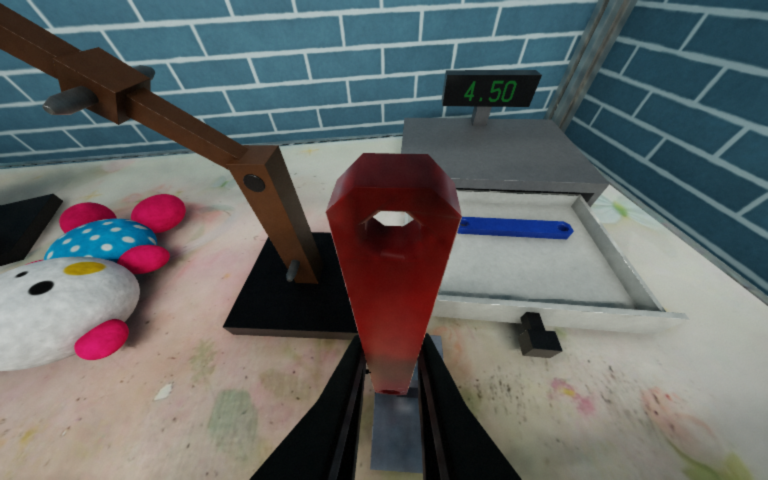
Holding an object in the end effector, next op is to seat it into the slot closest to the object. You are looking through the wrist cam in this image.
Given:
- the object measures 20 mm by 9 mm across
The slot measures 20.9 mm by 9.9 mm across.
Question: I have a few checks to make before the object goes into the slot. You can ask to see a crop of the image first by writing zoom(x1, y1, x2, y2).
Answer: zoom(300, 310, 450, 460)
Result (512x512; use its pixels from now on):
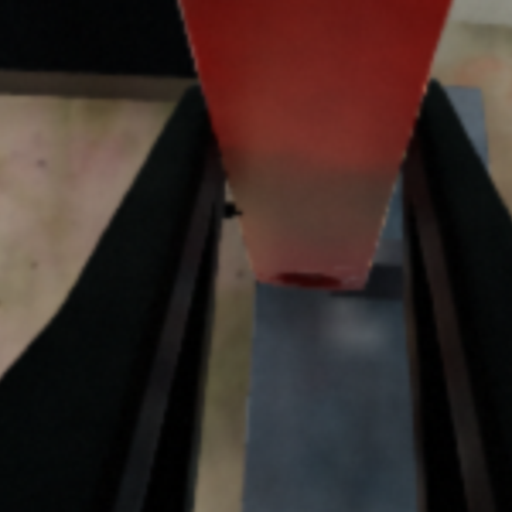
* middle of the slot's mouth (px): (384, 268)
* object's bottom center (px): (309, 261)
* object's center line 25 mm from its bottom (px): (310, 231)
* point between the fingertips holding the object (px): (310, 115)
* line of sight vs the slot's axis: 10°
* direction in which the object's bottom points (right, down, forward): [0.02, 0.67, 0.75]
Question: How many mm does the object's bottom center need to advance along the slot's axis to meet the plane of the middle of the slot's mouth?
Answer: Can't tell exactly when looking along the axis: roughly 0 to 9 mm. A side view would settle it.
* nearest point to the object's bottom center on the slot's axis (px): (385, 267)
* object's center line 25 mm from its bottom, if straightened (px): (309, 233)
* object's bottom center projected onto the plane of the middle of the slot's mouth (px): (309, 263)
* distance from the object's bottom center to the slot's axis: 14.2 mm
